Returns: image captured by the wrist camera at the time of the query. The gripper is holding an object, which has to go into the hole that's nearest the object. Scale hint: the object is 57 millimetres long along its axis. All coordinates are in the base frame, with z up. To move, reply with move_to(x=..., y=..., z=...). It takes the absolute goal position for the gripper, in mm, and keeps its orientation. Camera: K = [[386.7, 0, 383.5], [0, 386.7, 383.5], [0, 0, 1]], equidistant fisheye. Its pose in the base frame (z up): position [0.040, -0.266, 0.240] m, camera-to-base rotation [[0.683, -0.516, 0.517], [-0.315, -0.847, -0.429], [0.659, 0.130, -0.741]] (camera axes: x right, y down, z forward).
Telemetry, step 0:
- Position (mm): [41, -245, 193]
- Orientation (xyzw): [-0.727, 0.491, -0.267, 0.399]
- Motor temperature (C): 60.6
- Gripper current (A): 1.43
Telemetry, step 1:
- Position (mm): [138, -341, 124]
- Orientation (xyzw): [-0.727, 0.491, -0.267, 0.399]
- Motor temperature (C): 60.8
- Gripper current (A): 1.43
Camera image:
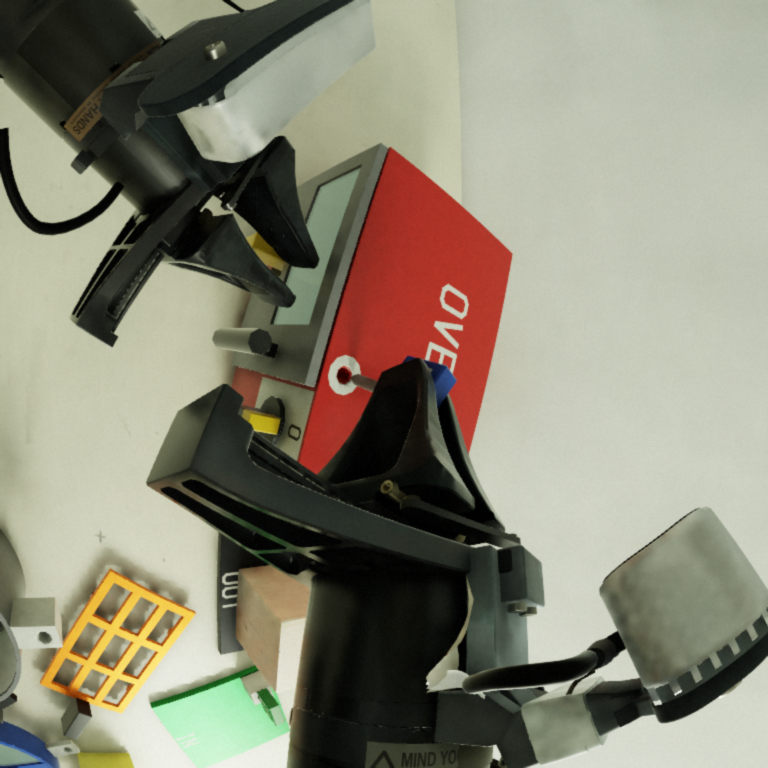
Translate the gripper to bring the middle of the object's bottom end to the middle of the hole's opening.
move_to(x=136, y=-338, z=122)
